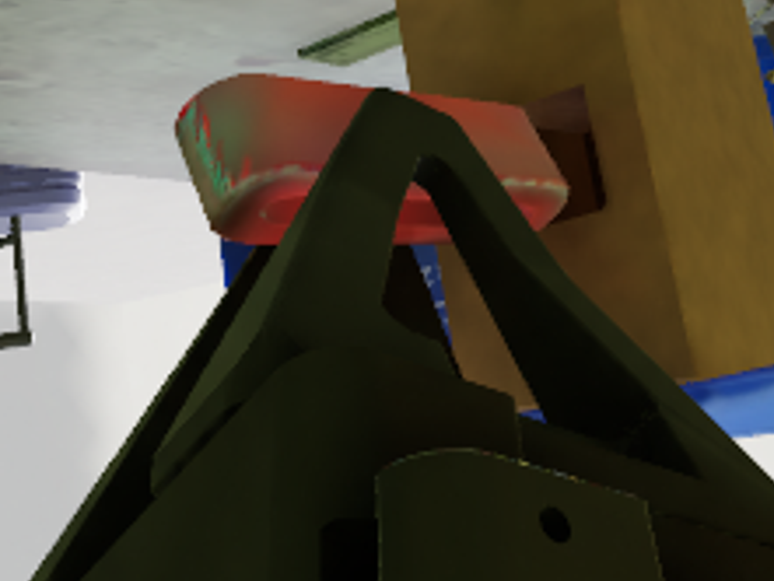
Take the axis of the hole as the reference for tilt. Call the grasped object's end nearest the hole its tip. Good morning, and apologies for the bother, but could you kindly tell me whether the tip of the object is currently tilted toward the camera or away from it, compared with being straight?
Toward
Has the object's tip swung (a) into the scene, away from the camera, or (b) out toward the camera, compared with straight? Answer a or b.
b
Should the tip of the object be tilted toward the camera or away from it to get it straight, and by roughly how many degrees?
Away from the camera, 9°
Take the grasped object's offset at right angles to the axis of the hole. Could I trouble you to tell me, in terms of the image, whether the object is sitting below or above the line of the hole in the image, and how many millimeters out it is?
Below, 2.8 mm
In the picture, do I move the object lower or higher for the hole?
Move it higher in the picture.
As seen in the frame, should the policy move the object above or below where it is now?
Above
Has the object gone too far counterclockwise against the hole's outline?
Yes
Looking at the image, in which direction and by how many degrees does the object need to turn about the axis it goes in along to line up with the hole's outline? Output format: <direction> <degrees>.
clockwise 24
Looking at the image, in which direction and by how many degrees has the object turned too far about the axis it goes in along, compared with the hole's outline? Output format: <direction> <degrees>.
counterclockwise 24
